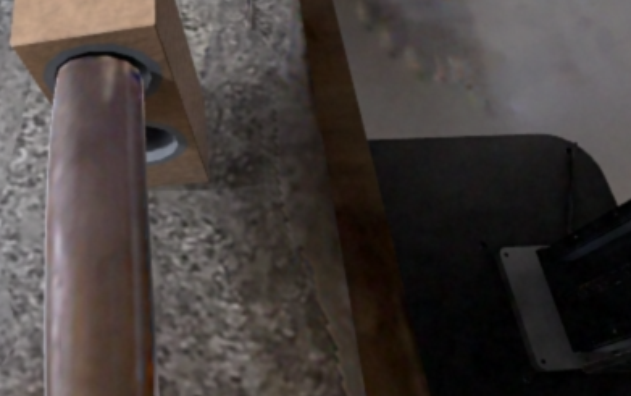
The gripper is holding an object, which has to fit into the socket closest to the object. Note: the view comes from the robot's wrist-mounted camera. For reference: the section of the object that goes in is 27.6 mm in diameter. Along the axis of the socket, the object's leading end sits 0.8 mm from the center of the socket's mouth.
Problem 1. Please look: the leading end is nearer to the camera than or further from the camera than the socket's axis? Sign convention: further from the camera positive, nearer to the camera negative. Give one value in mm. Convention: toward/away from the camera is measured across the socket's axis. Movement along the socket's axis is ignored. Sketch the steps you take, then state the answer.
Leading end at [99, 78], socket at [102, 78]
Gap along the axis ≈ 0.8 mm
Pushed straight in, it lands at [99, 76]
Its miss has a component of 2.4 px nearer to the camera
Scale that way ≈ 1.79 px/mm
Offset = 2.4 / 1.79 = 1.3 mm
So: -1.3

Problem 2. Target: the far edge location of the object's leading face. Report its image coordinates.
[99, 100]

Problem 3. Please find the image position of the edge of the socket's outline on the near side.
[103, 50]

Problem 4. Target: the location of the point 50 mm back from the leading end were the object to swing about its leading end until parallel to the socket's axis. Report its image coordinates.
[95, 239]

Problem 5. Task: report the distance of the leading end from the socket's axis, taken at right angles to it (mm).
1.6 mm
